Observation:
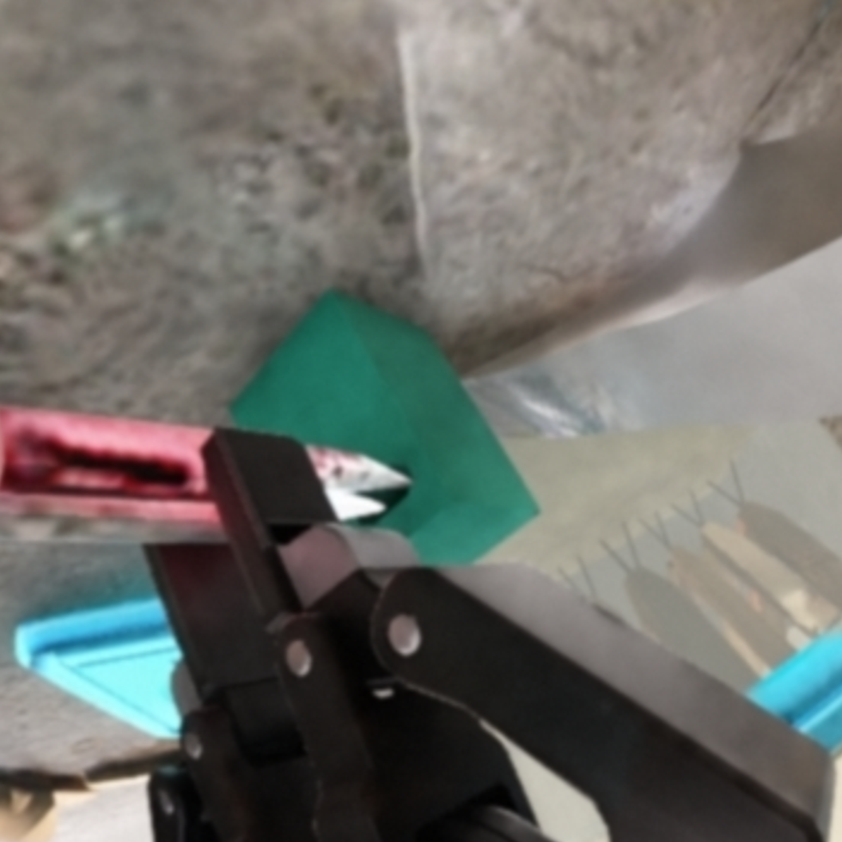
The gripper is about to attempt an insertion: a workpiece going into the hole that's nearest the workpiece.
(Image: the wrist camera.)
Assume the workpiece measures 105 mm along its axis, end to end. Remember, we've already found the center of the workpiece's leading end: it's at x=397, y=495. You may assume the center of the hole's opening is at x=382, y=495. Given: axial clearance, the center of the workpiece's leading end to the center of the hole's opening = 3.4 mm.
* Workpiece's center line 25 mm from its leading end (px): x=331, y=489
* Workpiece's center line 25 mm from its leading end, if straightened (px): x=331, y=488
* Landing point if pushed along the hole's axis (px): x=405, y=496

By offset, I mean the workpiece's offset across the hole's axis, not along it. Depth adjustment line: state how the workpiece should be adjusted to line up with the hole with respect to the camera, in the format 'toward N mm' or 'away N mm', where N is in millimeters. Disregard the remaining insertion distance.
away 7.9 mm

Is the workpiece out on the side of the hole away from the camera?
No
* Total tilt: 1°
